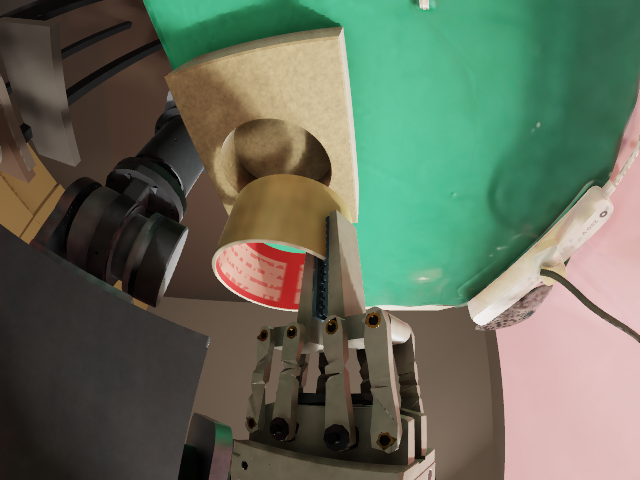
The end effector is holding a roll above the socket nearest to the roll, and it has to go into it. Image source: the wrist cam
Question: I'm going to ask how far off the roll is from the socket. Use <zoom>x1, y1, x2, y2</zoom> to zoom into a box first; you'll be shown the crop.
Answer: <zoom>170, 30, 460, 320</zoom>
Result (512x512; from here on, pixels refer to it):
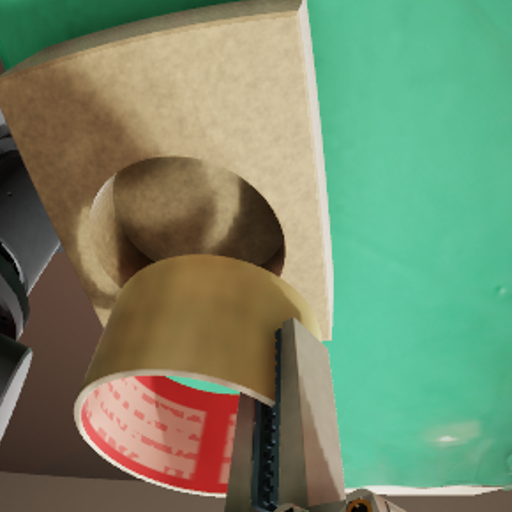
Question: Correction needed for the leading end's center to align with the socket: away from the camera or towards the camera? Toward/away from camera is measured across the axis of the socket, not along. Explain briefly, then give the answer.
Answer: Leading end at (215, 336), socket at (183, 246)
Gap along the axis ≈ 31.5 mm
Pushed straight in, it lands at (229, 282)
Its miss has a component of 20.9 px away from the camera
Scale that way ≈ 1.79 px/mm
Offset = 20.9 / 1.79 = 11.7 mm
=> Towards
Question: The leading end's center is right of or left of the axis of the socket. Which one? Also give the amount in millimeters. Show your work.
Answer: Leading end at (215, 336), socket at (183, 246)
Gap along the axis ≈ 31.5 mm
Pushed straight in, it lands at (229, 282)
Its miss has a component of 54.3 px right
Scale that way ≈ 2.37 px/mm
Offset = 54.3 / 2.37 = 22.9 mm
=> 22.9 mm right
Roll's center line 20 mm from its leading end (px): (206, 377)
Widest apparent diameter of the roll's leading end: 208 px
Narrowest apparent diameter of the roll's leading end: 138 px
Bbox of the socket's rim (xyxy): [89, 156, 285, 318]
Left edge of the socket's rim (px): (89, 219)
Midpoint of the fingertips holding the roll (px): (288, 350)
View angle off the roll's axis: 49 degrees
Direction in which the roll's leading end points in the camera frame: [0.11, -0.78, 0.61]
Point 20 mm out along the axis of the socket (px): (171, 278)
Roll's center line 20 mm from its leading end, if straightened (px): (205, 376)
